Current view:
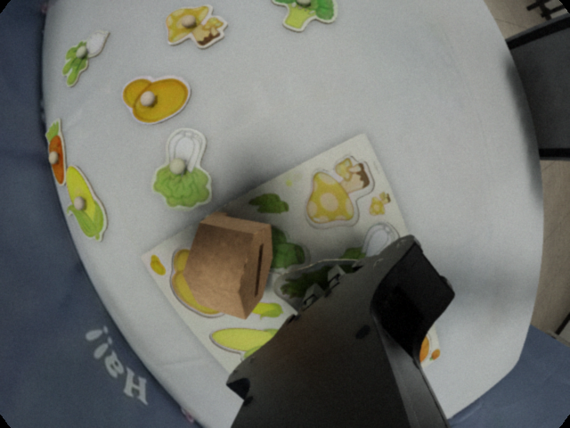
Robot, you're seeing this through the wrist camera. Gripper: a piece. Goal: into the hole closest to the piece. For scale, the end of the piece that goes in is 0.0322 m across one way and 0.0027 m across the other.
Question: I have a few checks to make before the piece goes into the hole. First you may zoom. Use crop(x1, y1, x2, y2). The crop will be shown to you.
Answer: crop(220, 240, 340, 360)
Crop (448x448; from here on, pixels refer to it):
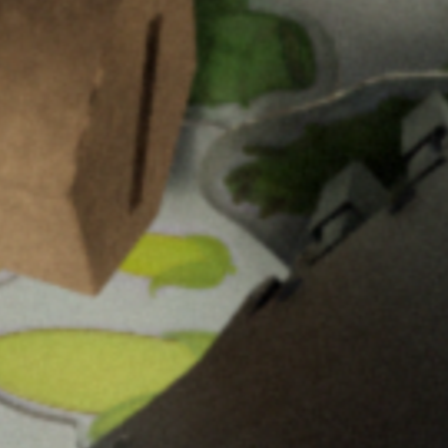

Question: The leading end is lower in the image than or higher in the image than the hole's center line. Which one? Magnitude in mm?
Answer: 6.4 mm lower

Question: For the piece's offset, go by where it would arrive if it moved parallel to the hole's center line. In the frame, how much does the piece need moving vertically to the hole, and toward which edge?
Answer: 6.4 mm, toward the top edge

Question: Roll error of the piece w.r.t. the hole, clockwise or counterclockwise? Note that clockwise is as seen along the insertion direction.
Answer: clockwise

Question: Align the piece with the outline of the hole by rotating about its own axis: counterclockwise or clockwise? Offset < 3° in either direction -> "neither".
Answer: counterclockwise

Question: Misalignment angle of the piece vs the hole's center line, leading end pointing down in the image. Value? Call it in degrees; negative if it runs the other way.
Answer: 1
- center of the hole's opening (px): (144,117)
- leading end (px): (199,168)
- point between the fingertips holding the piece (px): (414,176)
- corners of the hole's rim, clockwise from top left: (148,21), (162,11), (141,200), (128,217)
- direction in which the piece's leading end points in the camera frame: [-0.97, -0.14, 0.21]
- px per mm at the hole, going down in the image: 5.7
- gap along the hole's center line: 11.7 mm
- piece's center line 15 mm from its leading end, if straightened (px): (286,187)
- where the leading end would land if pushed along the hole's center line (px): (134,152)
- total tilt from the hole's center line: 1°
